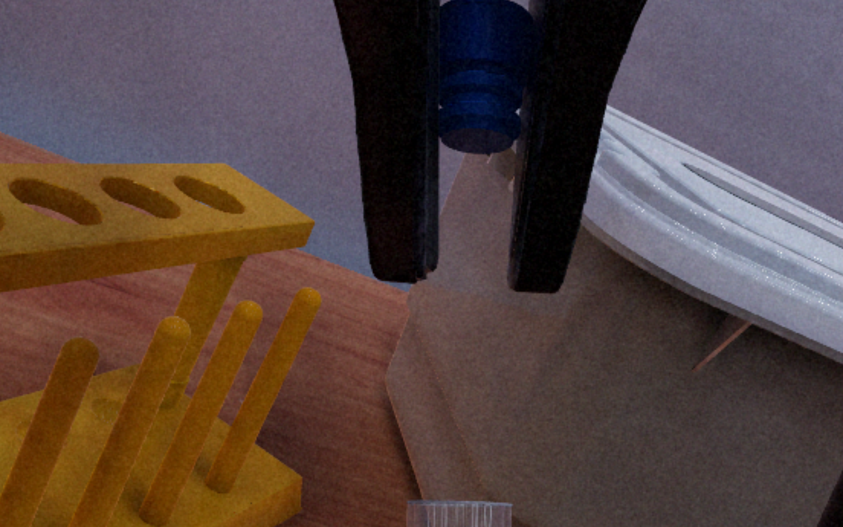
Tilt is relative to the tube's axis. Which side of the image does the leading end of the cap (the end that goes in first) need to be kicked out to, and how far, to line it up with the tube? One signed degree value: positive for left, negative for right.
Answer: -2°
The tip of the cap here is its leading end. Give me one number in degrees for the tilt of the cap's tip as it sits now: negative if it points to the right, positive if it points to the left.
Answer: +2°
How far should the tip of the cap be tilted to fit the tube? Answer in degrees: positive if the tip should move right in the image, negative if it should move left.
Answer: +2°
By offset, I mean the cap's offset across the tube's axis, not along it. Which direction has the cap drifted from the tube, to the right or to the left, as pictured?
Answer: It has drifted to the right.
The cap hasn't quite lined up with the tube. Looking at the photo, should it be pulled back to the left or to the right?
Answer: It should be pulled back to the left.
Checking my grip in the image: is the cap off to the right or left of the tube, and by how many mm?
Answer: Right, 0.7 mm
